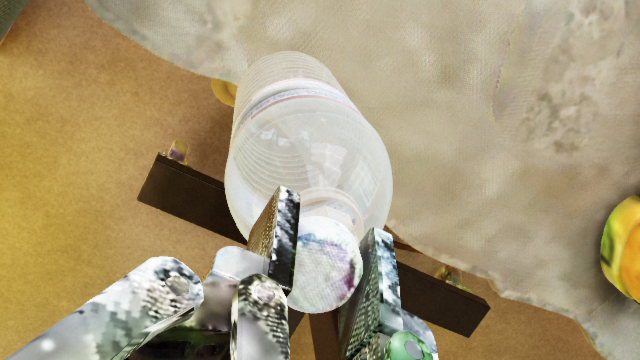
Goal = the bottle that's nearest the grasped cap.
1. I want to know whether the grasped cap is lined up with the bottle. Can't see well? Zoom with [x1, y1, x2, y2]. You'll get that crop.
[240, 140, 410, 310]
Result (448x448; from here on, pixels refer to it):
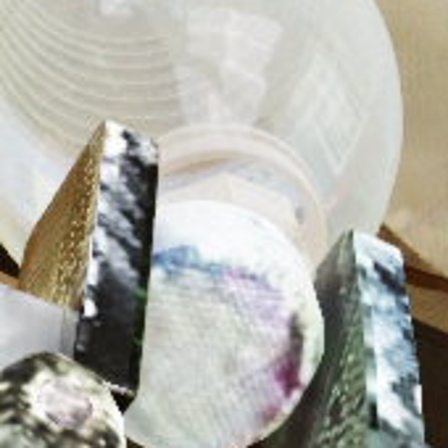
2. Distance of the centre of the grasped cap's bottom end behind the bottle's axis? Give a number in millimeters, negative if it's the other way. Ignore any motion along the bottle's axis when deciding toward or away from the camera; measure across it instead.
0.2
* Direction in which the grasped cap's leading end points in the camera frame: [-0.11, -0.34, 0.93]
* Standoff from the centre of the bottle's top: 2.8 mm
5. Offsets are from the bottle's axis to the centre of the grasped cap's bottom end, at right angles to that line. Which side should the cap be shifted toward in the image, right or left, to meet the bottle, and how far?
Right, 4.3 mm
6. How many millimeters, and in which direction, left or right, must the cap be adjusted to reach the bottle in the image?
4.3 mm, right
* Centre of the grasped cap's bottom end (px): [194, 308]
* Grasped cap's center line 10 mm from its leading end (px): [203, 353]
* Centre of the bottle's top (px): [227, 286]
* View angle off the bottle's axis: 30°
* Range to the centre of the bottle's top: 16.9 cm
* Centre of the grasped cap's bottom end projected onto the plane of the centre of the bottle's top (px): [191, 296]
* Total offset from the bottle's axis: 4.3 mm
